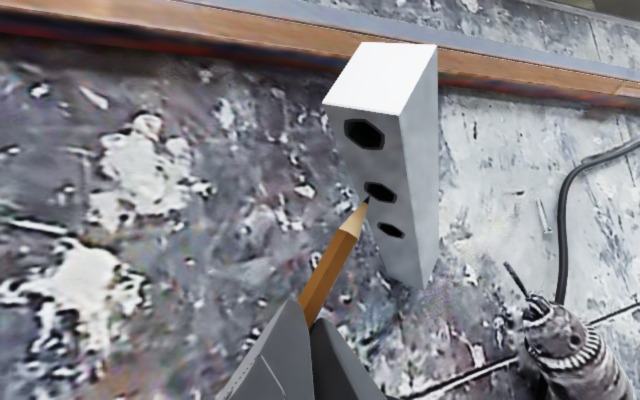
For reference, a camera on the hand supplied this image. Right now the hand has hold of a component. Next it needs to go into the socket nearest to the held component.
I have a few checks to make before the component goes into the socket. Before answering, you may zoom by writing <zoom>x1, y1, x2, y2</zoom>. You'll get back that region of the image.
<zoom>260, 120, 430, 290</zoom>
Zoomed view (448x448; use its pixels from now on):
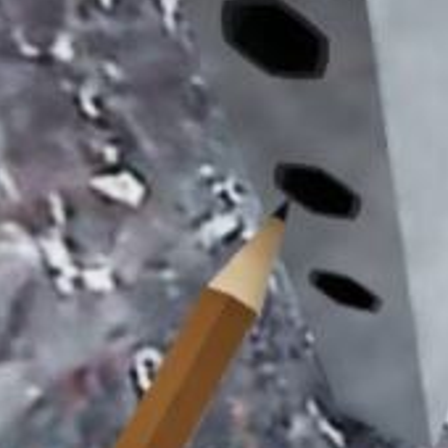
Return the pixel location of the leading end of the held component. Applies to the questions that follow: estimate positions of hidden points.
(292,192)
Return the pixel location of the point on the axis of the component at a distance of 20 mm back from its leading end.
(210,341)
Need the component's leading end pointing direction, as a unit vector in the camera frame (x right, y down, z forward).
[0.50, -0.83, 0.25]
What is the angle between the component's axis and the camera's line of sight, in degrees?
70
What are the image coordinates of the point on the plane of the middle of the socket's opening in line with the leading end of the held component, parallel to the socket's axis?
(314,151)
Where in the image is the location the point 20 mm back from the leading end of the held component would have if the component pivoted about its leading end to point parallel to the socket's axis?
(215,340)
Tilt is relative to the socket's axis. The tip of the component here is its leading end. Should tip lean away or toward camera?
away
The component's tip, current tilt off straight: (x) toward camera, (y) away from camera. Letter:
x
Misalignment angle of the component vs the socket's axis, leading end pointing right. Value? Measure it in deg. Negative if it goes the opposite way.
+1
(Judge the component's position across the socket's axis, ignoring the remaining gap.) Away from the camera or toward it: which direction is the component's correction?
Away from the camera.
